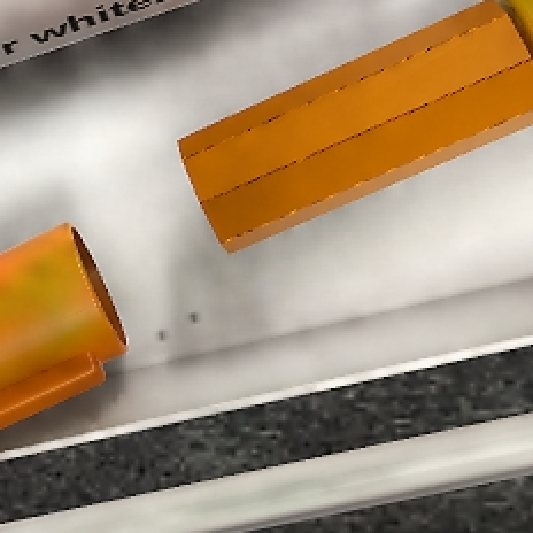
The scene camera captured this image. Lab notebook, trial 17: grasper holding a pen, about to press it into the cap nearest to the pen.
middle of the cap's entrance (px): (98, 285)
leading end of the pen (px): (203, 196)
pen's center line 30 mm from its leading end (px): (467, 80)
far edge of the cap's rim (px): (103, 282)
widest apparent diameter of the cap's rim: 131 px
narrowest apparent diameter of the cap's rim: 12 px
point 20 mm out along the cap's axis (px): (263, 211)
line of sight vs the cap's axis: 84.9 degrees
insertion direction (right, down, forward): [-0.90, 0.42, 0.12]
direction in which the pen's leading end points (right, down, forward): [-0.89, 0.40, 0.23]
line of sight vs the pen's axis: 84.8 degrees
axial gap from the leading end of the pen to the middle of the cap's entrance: 15 mm
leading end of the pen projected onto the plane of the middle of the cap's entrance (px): (82, 251)
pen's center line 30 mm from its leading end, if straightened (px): (460, 80)
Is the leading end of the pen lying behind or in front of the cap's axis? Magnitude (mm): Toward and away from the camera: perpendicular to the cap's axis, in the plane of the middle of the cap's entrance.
Unclear from this view: probably between 9 mm in front and 4 mm behind. I'd look again from closer, or from another side.
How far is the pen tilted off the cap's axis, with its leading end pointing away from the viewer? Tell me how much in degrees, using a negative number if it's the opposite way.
6.0
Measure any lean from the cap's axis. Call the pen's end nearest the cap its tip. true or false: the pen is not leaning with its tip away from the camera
false
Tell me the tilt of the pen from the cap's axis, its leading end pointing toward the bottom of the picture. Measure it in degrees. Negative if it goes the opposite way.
-0.8
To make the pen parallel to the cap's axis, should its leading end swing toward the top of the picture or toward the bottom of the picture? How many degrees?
down, 0.8 degrees
